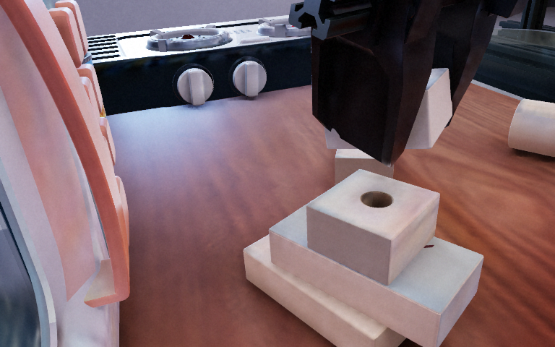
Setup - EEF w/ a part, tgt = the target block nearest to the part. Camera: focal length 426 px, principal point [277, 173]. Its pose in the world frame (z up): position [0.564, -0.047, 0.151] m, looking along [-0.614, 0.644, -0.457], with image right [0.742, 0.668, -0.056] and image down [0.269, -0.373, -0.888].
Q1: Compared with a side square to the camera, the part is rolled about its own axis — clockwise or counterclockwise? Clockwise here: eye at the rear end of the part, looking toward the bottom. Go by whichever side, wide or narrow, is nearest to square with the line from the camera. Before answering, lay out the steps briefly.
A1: Across its bottom, its midline runs from [345, 133] to [443, 131]
Square to the camera, that would run from [342, 137] to [443, 126]
So it's rolled about 18° clockwise
Answer: Clockwise
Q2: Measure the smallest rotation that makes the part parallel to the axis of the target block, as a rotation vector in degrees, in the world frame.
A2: [0, 10, 0]
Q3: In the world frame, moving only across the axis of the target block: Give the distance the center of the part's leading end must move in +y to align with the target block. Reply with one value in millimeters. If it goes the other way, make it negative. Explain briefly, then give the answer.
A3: Move right ≈ -4.0 mm, along [0.88, 0.47, 0.00]
Move away from the camera ≈ -9.2 mm, along [-0.47, 0.88, 0.00]
y: -4.0 × 0.47 + -9.2 × 0.88 = -10.0 mm
Answer: -10.0
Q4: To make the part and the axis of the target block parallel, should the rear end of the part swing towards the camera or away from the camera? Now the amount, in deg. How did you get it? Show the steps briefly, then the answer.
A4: If it were straight, the part would be seen about 68° from end-on
It's seen about 73° from end-on
Its rear end leans 73 - 68 = 5° away from the camera, so its bottom points towards the camera
Answer: Towards, 5°
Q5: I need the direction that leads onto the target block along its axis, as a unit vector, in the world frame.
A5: [0.00, 0.00, -1.00]
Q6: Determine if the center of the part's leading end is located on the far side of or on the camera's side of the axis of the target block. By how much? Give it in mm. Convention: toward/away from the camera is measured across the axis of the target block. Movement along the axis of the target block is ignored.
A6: Far side, 9.2 mm
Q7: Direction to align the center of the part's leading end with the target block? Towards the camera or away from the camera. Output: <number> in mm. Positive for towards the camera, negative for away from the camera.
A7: 9.2
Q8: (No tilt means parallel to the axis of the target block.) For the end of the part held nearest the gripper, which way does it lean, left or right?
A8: left
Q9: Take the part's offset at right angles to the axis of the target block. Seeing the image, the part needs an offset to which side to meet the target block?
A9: The left
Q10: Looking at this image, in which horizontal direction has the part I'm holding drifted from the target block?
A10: To the right.
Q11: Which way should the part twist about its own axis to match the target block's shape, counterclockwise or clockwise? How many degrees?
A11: Clockwise, 12°
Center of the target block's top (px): [373, 198]
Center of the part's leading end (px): [391, 132]
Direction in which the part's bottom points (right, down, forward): [0.18, 0.92, 0.34]
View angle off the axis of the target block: 59°
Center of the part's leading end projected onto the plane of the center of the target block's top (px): [387, 185]
